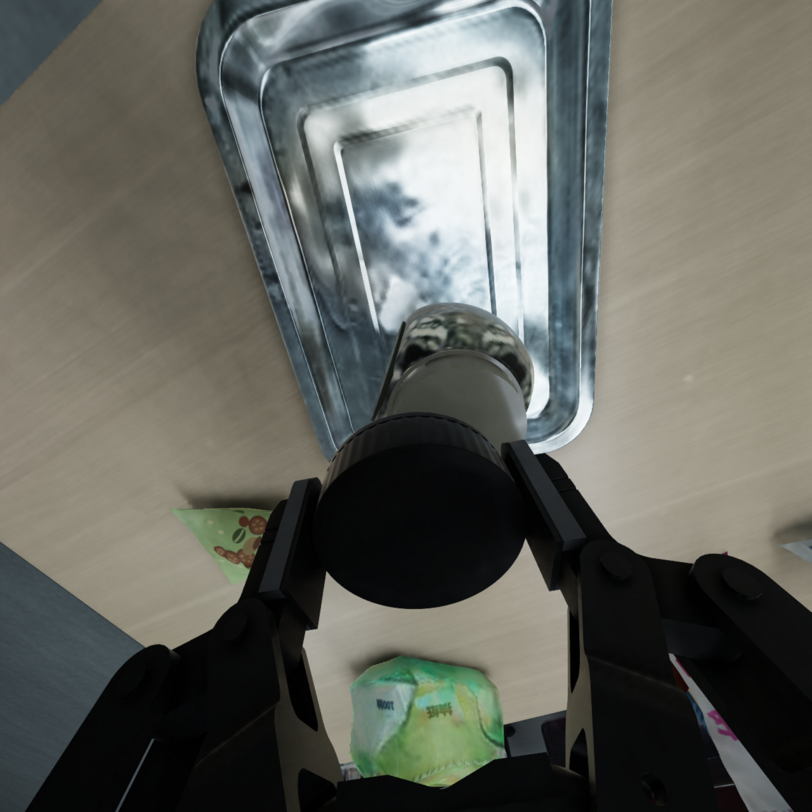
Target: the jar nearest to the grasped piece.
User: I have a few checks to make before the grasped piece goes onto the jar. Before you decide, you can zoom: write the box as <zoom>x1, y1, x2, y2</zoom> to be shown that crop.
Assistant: <zoom>250, 300, 600, 650</zoom>
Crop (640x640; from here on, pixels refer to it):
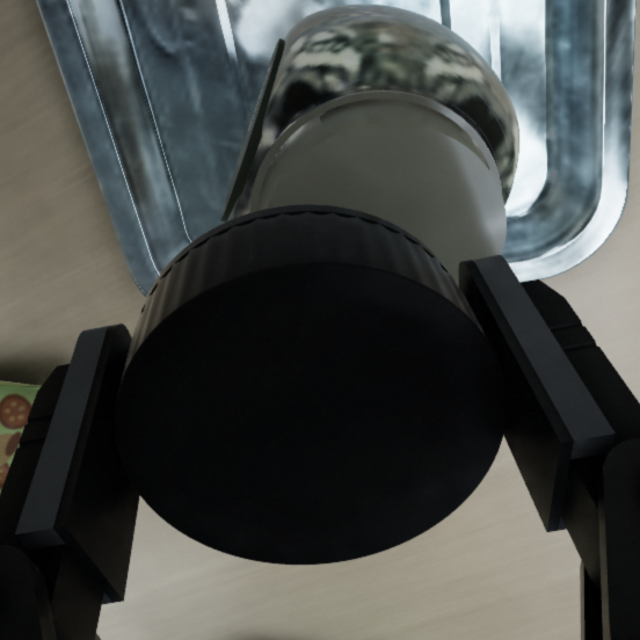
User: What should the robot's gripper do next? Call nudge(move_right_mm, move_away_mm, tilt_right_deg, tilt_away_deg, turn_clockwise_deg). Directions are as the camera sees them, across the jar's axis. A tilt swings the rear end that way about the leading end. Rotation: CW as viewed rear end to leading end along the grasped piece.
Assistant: nudge(19.8, -7.9, -3, 0, 0)
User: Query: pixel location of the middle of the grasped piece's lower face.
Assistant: (303,354)
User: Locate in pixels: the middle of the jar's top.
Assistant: (383,241)
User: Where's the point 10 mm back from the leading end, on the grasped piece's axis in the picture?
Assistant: (307,391)
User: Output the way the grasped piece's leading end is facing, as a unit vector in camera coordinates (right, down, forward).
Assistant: [-0.04, -0.38, 0.92]
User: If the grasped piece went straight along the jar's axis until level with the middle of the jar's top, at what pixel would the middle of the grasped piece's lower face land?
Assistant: (302,282)
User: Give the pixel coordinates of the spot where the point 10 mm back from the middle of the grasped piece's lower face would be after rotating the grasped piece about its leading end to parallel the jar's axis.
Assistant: (303,392)
